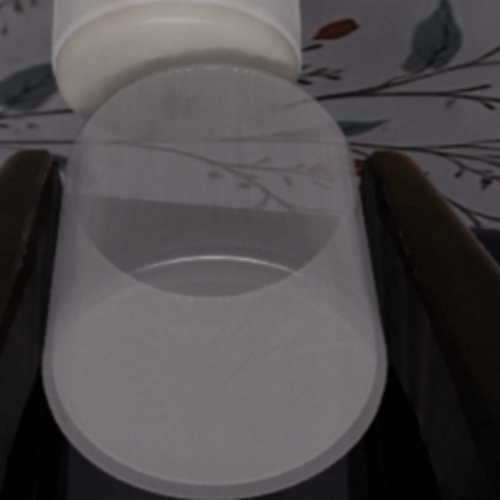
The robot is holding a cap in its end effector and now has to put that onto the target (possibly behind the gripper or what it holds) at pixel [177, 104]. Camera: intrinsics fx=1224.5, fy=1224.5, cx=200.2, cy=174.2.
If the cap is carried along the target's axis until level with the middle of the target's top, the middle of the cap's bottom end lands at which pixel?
(209, 106)

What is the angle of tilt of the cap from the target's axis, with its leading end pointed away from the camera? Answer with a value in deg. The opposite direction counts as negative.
29.4

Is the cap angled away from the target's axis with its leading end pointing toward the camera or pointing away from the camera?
Away

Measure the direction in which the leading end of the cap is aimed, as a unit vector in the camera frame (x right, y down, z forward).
[-0.01, -0.56, 0.83]

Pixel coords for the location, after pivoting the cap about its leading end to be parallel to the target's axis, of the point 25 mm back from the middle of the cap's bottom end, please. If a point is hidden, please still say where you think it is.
(215, 469)

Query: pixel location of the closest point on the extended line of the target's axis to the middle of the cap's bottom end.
(177, 188)

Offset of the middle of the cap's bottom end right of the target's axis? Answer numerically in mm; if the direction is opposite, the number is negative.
3.0

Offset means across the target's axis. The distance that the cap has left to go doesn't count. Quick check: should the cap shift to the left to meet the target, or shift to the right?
It should shift to the left.

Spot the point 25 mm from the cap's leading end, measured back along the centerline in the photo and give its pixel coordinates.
(214, 385)

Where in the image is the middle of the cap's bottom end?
(210, 190)
